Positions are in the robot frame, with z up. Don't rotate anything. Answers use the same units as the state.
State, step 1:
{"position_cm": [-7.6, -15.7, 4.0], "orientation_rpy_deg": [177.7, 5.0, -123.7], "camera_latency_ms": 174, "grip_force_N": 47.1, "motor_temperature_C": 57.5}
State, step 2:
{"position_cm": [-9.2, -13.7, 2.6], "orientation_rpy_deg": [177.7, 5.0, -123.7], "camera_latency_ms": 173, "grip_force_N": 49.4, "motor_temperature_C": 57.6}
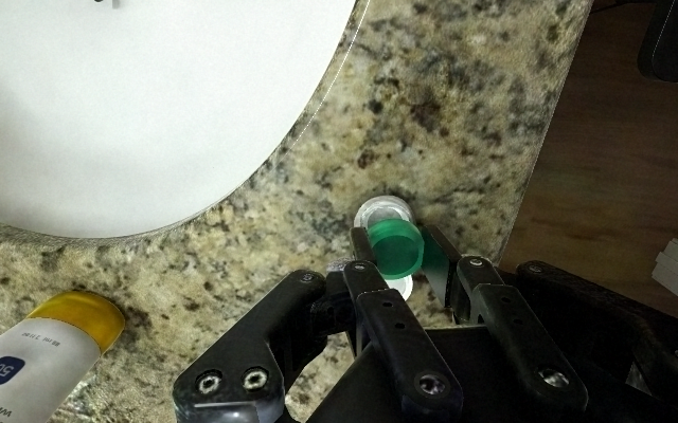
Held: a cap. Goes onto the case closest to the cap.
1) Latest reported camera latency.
173 ms

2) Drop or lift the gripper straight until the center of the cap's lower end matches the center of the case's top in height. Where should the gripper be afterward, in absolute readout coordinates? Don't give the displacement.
[-9.2, -13.7, 1.9]

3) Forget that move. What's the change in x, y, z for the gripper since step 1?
[-1.6, 2.0, -1.4]

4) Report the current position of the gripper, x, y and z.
[-9.2, -13.7, 2.6]
